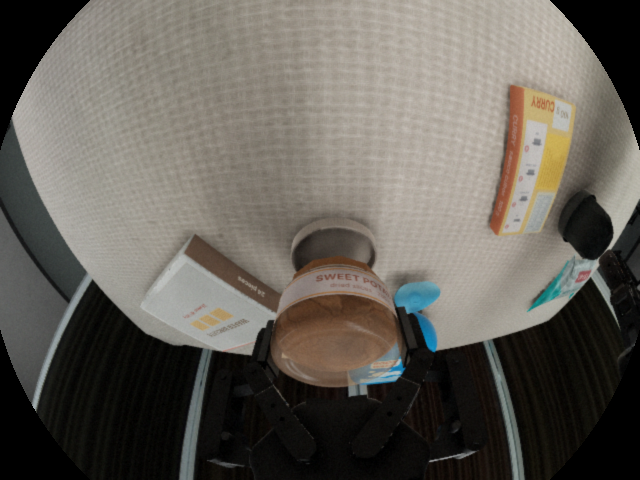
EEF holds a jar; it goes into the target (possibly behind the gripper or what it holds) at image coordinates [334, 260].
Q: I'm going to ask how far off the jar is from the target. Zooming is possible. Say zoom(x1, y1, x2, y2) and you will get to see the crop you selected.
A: zoom(210, 180, 440, 410)
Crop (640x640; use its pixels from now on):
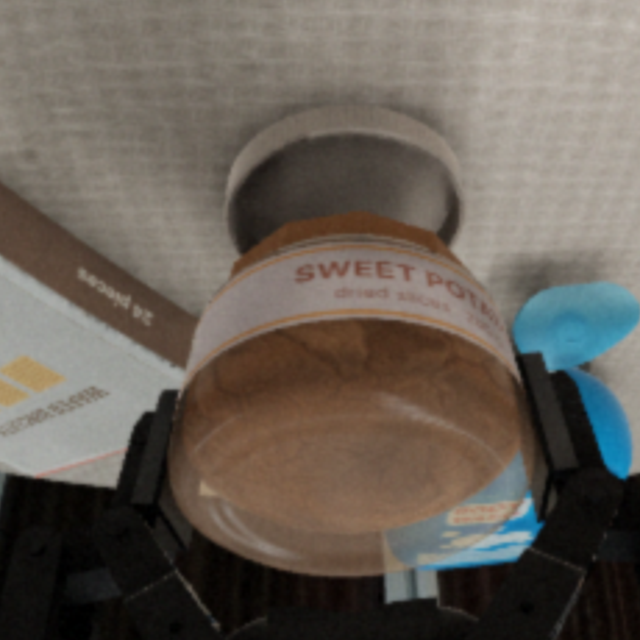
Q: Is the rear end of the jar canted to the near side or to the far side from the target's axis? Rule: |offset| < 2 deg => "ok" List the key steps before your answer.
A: If it were straight, the jar would be seen about 55° from end-on
It's seen about 42° from end-on
Its rear end leans 55 - 42 = 13° to the near side, so its leading end points to the far side
Final answer: near side
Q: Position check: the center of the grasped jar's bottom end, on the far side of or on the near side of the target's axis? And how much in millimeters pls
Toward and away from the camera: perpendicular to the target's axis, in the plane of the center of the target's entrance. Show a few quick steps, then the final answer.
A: Leading end at x=349, y=322, target at x=346, y=224
Gap along the axis ≈ 42.0 mm
Pushed straight in, it lands at x=345, y=218
Its miss has a component of 6.9 px to the near side
Scale that way ≈ 2.06 px/mm
Offset = 6.9 / 2.06 = 3.3 mm
Final answer: near side, 3.3 mm
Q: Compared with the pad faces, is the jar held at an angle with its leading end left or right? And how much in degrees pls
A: 0 deg
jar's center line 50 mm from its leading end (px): x=351, y=463
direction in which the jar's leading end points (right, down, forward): [0.04, -0.47, 0.88]
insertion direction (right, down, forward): [0.01, -0.66, 0.75]
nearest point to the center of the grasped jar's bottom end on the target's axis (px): x=350, y=328
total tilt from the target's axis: 13 deg
